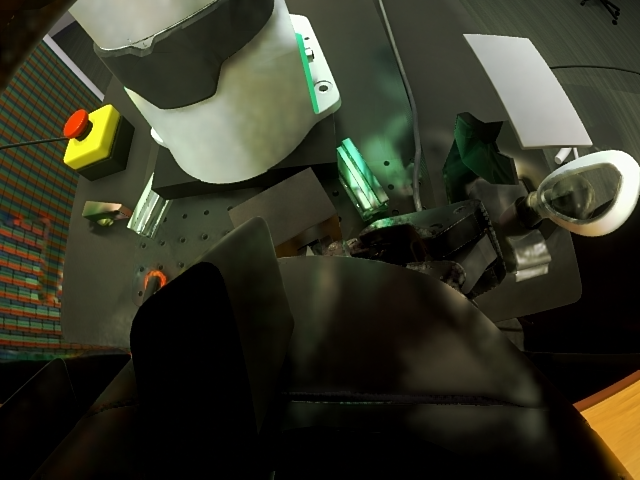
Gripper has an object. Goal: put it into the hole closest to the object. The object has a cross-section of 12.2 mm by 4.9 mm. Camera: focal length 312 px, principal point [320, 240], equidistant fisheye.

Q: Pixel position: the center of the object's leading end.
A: [316, 243]
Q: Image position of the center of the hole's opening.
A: [308, 245]
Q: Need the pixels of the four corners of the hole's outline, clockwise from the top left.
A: [297, 249], [316, 239], [318, 242], [299, 252]
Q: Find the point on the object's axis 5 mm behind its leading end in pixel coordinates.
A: [320, 251]
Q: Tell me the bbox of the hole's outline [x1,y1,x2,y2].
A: [297, 239, 318, 252]
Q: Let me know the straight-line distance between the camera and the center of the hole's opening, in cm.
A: 19.3 cm
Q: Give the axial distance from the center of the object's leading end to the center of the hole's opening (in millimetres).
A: 2.5
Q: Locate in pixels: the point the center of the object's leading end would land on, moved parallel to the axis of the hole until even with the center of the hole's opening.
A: [314, 240]
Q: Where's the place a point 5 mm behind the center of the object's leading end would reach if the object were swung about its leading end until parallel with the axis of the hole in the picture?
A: [320, 250]
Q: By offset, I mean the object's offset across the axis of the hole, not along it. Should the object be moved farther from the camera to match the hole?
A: Yes
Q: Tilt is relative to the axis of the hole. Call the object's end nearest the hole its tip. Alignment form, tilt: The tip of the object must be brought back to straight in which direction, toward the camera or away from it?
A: The tip must be brought back 5° away from the camera.
